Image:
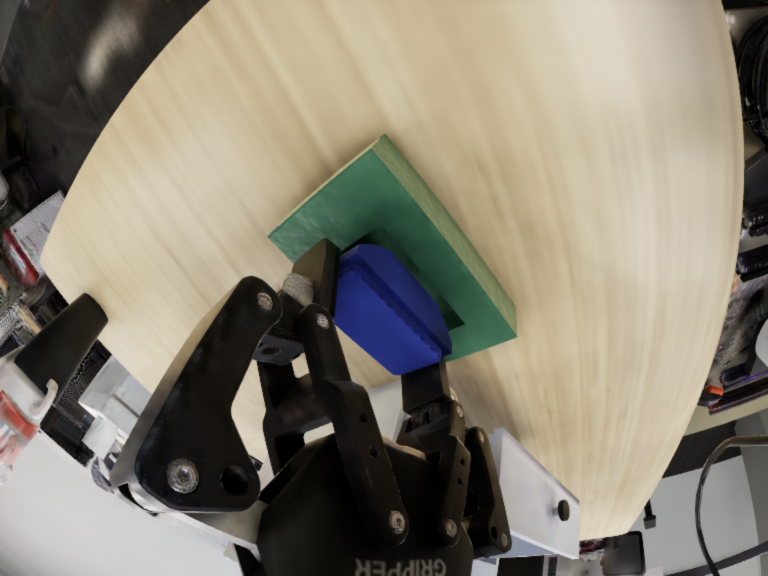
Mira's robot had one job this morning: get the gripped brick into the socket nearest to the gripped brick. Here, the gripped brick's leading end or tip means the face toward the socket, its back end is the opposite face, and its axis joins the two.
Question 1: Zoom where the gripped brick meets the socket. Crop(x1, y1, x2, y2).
crop(290, 110, 580, 400)
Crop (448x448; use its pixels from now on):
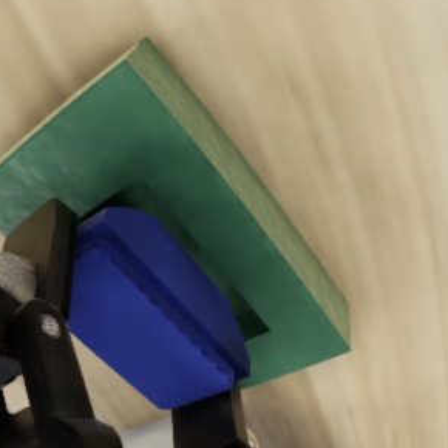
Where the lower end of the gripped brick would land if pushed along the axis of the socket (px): (151, 271)
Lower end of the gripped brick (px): (148, 281)
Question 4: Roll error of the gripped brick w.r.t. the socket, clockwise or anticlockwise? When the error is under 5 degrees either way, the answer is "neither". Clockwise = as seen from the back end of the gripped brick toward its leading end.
neither
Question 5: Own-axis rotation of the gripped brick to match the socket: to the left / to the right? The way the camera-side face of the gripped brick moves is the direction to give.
Left
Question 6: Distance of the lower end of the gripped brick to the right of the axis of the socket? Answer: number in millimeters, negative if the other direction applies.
-5.8
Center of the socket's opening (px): (168, 281)
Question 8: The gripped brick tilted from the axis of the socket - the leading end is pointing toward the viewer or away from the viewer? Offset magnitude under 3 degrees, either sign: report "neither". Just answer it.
neither
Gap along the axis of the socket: 4.8 mm
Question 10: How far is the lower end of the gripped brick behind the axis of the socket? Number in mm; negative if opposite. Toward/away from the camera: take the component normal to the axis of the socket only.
-1.8
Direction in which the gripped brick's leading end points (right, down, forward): [0.15, -0.65, 0.74]
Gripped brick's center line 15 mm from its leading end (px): (140, 317)
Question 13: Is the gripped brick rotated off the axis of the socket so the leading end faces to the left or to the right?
Left
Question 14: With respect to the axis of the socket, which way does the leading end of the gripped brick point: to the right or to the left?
Left
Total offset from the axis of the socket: 6.1 mm
